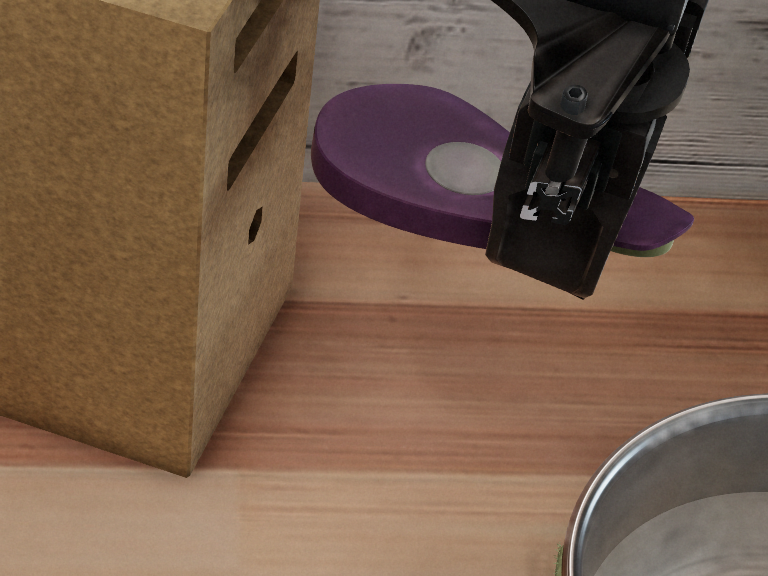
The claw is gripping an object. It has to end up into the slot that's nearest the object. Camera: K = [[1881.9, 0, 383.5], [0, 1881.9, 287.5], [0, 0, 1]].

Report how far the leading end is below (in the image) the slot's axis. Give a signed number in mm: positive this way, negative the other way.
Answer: -2

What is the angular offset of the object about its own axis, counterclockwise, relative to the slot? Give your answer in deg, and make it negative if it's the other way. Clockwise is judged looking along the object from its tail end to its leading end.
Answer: -2

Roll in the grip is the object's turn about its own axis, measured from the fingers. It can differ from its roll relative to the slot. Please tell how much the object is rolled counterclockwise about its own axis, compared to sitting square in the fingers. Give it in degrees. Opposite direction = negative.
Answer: 0

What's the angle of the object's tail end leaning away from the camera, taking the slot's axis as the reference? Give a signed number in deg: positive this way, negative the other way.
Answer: 1

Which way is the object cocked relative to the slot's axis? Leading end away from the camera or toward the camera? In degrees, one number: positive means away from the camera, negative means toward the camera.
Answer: -1

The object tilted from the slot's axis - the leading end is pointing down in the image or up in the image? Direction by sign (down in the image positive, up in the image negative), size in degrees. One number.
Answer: 0

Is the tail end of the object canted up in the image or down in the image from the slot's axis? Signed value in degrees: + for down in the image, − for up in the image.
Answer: 0
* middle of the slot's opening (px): (263, 119)
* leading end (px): (316, 125)
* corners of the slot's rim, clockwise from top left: (298, 47), (295, 82), (226, 194), (228, 160)
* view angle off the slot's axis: 76 degrees
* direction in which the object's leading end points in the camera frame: [-0.95, -0.30, 0.14]

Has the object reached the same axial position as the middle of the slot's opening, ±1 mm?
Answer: no
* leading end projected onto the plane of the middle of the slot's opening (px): (265, 109)
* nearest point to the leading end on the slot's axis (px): (314, 134)
